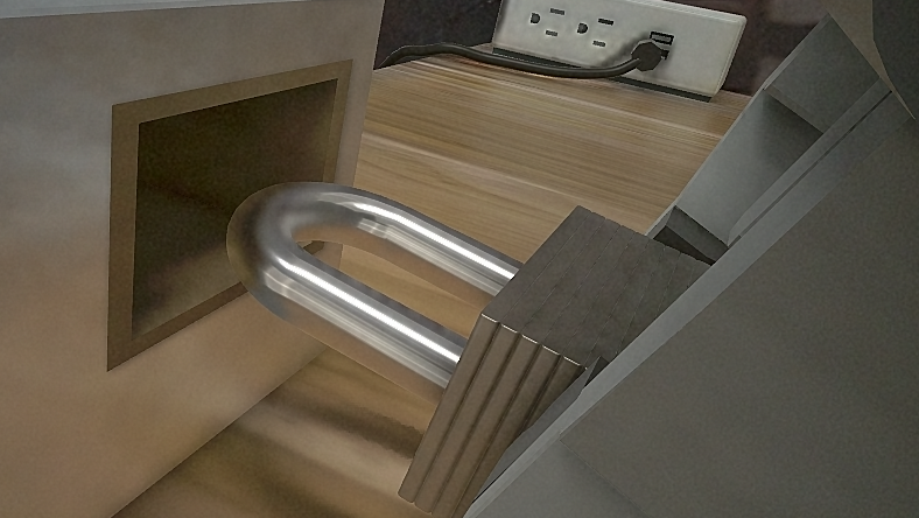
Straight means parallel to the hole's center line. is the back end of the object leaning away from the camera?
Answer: yes
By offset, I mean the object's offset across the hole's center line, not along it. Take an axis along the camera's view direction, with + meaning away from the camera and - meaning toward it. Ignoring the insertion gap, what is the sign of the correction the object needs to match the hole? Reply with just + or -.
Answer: +
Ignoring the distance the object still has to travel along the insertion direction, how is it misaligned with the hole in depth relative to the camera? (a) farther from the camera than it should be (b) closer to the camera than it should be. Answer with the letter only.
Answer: b
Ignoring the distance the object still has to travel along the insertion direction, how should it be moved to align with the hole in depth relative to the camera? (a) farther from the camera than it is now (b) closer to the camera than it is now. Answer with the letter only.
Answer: a
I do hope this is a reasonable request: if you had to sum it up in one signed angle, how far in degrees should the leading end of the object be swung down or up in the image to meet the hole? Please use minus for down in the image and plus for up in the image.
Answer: -8°
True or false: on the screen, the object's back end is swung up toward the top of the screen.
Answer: False
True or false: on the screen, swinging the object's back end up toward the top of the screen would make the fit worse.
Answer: False
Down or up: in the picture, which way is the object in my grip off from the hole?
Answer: down
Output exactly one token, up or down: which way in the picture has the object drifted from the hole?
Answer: down
